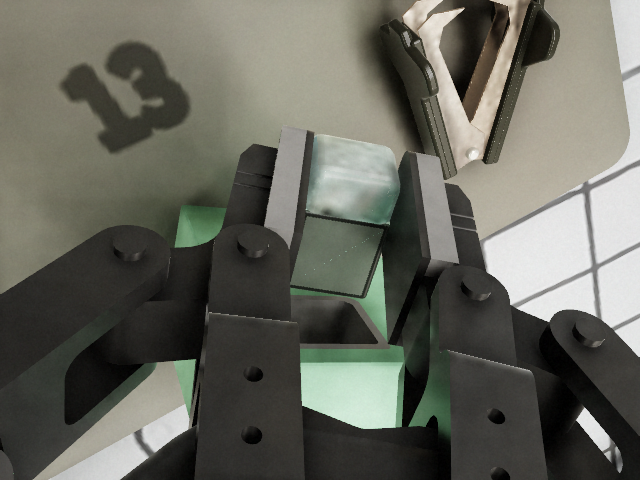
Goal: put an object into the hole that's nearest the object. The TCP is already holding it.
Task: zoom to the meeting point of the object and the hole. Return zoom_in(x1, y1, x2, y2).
zoom_in(190, 30, 560, 400)
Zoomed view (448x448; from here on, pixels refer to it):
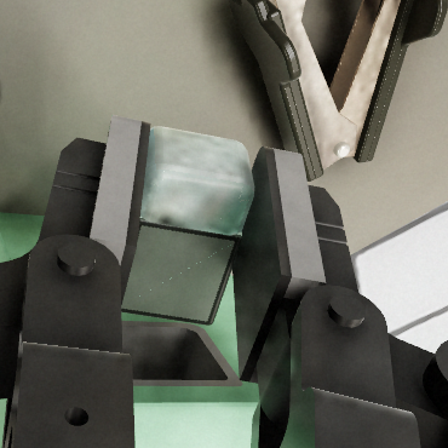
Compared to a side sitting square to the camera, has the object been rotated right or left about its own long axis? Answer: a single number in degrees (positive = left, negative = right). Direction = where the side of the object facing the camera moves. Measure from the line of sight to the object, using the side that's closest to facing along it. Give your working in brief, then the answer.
Across its leading end, its midline runs from (110, 284) to (209, 299)
Square to the camera, that would run from (111, 277) to (209, 306)
So it's rolled about 12° right
=> -12
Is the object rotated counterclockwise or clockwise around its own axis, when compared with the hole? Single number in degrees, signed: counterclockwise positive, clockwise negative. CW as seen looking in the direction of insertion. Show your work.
Across its leading end, its midline runs from (110, 284) to (209, 299)
Matched to the hole, that would run from (112, 292) to (207, 291)
So it's rolled about 15° clockwise
=> -15
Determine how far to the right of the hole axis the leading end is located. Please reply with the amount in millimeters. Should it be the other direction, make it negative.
-2.6
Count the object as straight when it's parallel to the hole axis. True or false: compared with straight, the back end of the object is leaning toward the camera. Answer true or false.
true
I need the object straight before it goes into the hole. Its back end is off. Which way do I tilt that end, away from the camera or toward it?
Away from the camera.
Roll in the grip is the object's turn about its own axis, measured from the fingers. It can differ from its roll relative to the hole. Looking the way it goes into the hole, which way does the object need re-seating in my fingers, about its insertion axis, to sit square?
Clockwise
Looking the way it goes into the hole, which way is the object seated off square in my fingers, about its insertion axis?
Counterclockwise
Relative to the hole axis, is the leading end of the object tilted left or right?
Left
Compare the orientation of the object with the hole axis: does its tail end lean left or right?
Right
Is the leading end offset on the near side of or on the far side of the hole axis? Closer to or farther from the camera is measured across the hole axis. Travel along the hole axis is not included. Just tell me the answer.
Far side
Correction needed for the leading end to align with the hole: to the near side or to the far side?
Near side
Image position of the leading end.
(160, 292)
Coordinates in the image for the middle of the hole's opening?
(159, 351)
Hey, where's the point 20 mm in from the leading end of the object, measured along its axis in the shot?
(185, 209)
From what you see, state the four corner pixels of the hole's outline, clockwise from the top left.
(91, 324), (193, 327), (230, 380), (119, 379)
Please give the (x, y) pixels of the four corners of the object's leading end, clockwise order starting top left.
(111, 257), (207, 273), (213, 328), (109, 312)
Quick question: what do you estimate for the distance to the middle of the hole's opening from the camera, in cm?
17.6 cm
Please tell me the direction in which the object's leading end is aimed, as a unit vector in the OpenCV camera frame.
[-0.22, 0.78, 0.59]
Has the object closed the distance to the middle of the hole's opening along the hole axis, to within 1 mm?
No
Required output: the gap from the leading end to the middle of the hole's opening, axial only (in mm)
9.5
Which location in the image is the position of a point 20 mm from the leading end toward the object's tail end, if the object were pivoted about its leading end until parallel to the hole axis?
(184, 197)
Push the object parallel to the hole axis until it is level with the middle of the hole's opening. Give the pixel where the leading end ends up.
(150, 334)
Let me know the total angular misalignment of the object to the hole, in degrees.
13
